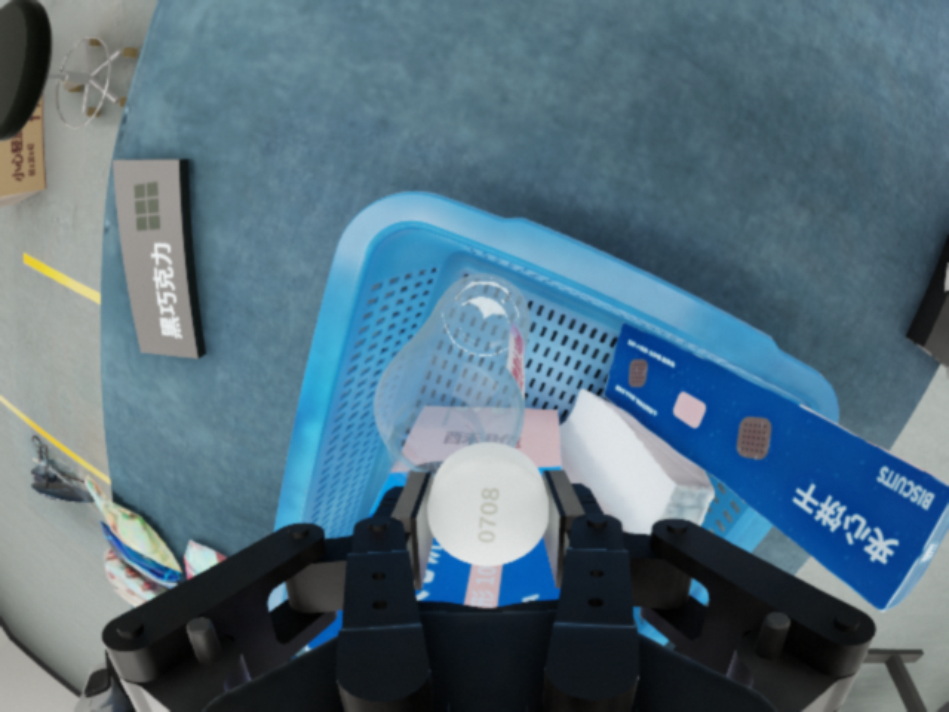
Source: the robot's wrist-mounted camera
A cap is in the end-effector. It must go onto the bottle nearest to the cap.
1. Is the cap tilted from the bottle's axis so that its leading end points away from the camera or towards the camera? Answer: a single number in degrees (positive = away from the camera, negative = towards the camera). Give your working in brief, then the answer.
If it were straight, the cap would be seen about 38° from end-on
It's seen about 23° from end-on
Its tail end leans 38 - 23 = 15° towards the camera, so its leading end points away from the camera
Answer: 15
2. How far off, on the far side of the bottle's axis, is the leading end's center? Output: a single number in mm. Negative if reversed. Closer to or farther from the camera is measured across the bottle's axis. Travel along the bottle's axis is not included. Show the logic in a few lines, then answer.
Leading end at [488, 493], bottle at [429, 462]
Gap along the axis ≈ 4.9 mm
Pushed straight on, it lands at [489, 484]
Its miss has a component of 5.7 px away from the camera
Scale that way ≈ 2.45 px/mm
Offset = 5.7 / 2.45 = 2.3 mm
Answer: 2.3
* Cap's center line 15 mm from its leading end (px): [488, 513]
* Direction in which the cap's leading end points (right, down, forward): [0.02, -0.12, 0.99]
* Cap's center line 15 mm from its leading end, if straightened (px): [482, 523]
